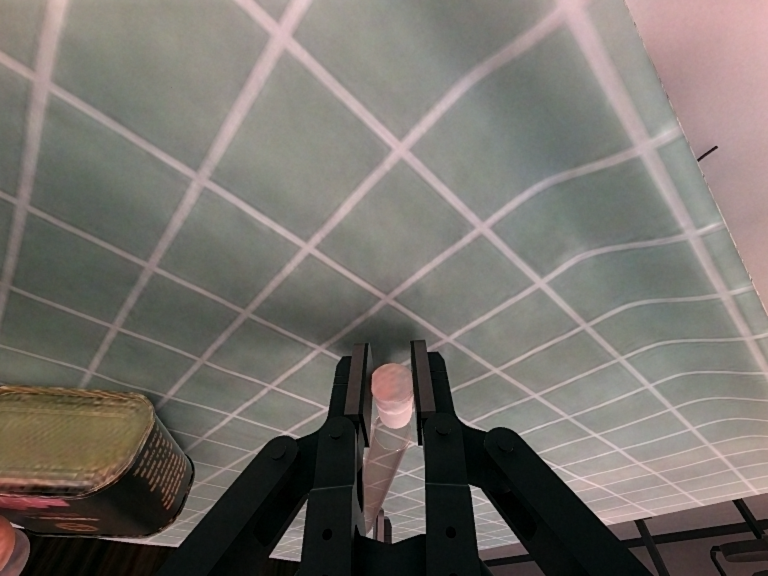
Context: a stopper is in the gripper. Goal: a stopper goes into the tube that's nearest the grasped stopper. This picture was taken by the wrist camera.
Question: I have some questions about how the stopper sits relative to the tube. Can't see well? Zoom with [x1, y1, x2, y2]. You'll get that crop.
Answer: [350, 370, 460, 480]
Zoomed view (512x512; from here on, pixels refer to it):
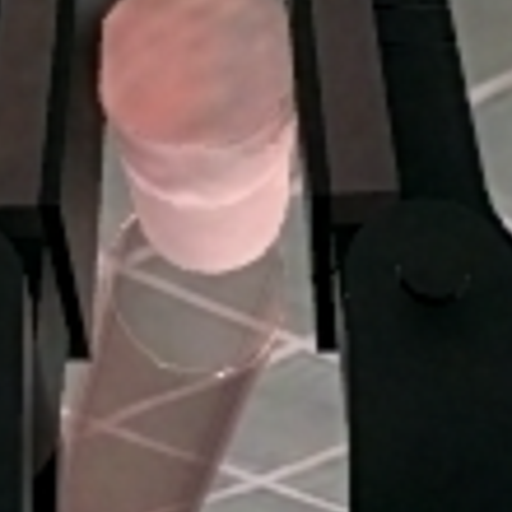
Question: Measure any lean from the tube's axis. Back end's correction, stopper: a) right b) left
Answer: a
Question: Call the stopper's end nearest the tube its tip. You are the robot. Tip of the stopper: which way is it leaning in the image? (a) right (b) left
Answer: a
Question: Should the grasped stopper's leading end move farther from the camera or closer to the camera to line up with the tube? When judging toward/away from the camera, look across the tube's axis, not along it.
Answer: closer
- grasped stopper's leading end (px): [211, 203]
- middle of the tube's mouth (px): [196, 279]
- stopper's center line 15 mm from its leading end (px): [203, 126]
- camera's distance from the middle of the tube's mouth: 17.6 cm
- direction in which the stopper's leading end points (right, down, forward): [0.08, 0.76, 0.65]
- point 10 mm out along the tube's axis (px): [211, 235]
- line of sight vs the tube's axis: 25.0°
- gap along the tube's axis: 2.8 mm
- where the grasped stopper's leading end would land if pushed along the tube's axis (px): [207, 215]
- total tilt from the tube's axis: 11.9°
